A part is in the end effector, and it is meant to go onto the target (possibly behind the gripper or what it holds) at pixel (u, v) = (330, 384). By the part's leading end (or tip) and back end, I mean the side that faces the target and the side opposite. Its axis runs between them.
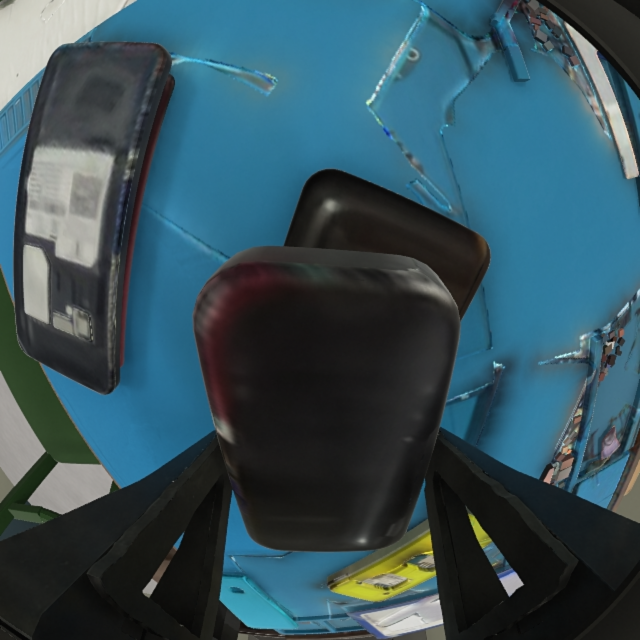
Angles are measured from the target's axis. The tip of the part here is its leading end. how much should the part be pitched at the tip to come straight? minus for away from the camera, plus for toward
-8°

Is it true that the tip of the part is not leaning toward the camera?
No

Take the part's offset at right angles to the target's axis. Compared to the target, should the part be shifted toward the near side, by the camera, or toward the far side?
Toward the near side, 7.5 mm.

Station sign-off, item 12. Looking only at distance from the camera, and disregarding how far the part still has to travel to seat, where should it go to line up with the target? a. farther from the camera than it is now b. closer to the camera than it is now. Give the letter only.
b

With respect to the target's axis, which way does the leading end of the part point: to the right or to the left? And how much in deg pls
Left, 1°

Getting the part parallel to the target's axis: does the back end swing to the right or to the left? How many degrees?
Left, 1°
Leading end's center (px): [334, 437]
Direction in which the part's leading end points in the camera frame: [0.01, -0.47, 0.88]
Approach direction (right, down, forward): [0.03, -0.34, 0.94]
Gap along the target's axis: 20.0 mm
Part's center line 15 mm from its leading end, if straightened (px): [334, 472]
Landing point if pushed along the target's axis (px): [333, 402]
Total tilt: 8°
